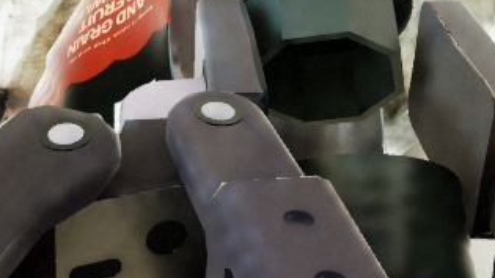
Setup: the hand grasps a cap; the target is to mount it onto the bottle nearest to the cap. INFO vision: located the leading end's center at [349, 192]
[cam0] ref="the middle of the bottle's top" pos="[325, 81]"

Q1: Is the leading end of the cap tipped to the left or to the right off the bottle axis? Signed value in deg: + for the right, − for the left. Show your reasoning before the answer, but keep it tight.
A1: Leading end at [349, 192]
10 mm back along its center line: [356, 261]
If it were straight, that would be at [357, 256]
The difference has a component of 1.1 px to the left
At about 7.35 px/mm, that's 1.1 / 7.35 = 0.1 mm
Its back end leans asin(0.1 / 10) = 1° that way, so its leading end points to the right
Answer: 1
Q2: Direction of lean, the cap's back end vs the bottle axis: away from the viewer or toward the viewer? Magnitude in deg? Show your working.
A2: If it were straight, the cap would be seen about 60° from end-on
It's seen about 71° from end-on
Its back end leans 71 - 60 = 11° away from the viewer, so its leading end points toward the viewer
Answer: 11 degrees away
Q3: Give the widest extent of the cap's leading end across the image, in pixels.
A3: 220
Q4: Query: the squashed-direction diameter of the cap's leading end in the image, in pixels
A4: 72
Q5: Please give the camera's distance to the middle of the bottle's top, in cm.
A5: 16.7 cm
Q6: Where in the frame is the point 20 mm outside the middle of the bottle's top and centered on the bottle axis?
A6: [337, 195]
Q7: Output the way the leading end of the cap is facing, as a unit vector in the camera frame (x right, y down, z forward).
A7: [0.01, -0.87, 0.50]
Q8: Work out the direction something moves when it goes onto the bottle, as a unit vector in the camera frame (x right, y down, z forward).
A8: [0.03, -0.76, 0.65]
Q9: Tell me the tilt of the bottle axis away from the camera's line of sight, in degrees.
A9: 55
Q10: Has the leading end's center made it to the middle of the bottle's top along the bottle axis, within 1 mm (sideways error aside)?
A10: no
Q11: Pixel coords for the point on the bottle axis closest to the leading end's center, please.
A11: [336, 192]
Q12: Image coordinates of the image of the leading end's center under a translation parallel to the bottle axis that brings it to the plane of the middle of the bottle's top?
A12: [337, 81]
